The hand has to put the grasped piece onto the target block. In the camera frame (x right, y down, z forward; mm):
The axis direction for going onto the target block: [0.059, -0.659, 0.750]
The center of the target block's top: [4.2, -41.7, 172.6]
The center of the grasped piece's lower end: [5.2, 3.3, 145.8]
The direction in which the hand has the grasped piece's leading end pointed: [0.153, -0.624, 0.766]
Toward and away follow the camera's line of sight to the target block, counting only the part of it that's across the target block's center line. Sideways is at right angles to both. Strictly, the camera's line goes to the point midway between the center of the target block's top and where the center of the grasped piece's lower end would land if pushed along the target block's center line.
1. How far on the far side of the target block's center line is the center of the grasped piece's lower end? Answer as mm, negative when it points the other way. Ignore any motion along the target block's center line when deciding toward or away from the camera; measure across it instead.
16.0
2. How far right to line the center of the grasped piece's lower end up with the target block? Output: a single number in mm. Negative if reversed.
-4.5
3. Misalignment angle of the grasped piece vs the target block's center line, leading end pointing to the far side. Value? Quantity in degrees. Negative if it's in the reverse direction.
2
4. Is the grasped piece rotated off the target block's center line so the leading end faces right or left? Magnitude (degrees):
right, 5 degrees
